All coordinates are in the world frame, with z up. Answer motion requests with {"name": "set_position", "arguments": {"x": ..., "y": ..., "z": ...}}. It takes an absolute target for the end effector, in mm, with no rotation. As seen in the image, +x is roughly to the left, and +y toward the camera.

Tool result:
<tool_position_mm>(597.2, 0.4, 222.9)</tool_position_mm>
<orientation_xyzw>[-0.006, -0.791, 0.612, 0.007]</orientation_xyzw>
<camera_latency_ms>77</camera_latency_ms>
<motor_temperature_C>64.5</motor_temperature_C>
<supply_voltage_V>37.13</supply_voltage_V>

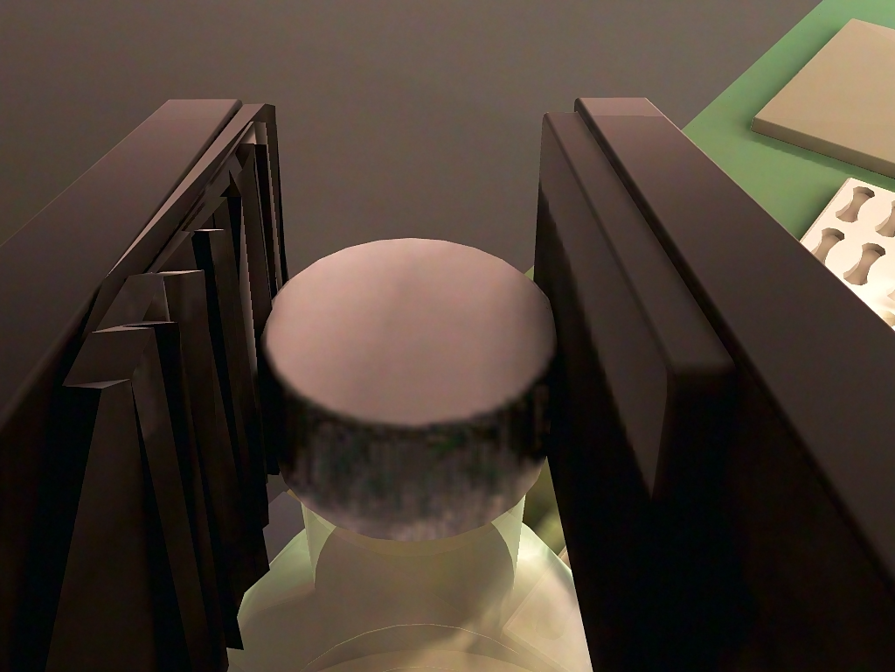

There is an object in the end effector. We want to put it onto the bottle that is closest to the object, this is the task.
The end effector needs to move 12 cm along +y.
{"name": "set_position", "arguments": {"x": 597.2, "y": 120.4, "z": 222.9}}
